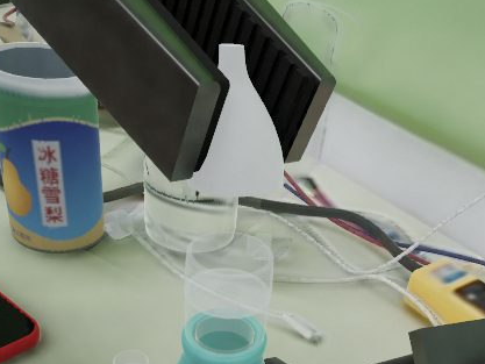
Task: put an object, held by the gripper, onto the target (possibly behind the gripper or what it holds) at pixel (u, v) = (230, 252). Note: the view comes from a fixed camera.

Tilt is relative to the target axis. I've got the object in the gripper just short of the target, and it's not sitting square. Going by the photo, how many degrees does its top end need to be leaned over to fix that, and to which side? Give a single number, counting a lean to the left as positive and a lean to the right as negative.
-6°
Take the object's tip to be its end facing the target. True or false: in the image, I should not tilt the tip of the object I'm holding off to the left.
False
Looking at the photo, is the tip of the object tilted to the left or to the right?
To the right.
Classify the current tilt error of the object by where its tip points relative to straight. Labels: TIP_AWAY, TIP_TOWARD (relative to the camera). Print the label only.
TIP_TOWARD
